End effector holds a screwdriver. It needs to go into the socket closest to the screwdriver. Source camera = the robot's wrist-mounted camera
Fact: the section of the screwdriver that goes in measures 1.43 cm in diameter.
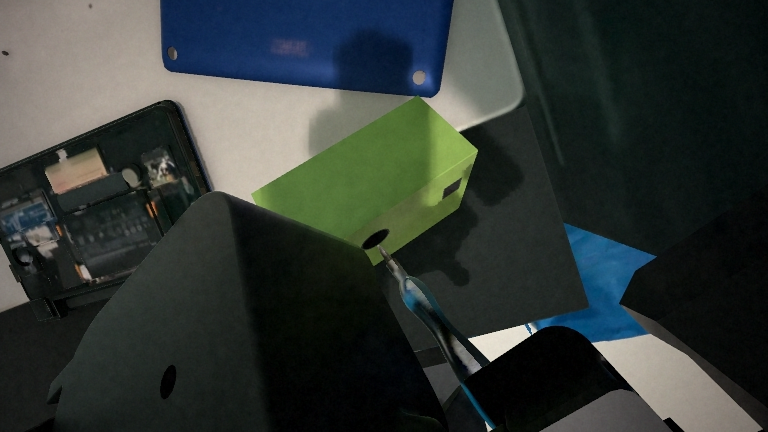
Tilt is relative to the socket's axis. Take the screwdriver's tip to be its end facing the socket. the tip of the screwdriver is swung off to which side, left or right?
left
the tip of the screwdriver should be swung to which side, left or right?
right
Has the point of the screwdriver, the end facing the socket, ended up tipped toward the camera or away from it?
Toward the camera
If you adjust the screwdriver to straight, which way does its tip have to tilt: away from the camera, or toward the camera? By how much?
Away from the camera, 5 degrees
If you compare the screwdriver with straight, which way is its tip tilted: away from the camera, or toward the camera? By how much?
Toward the camera, 5 degrees
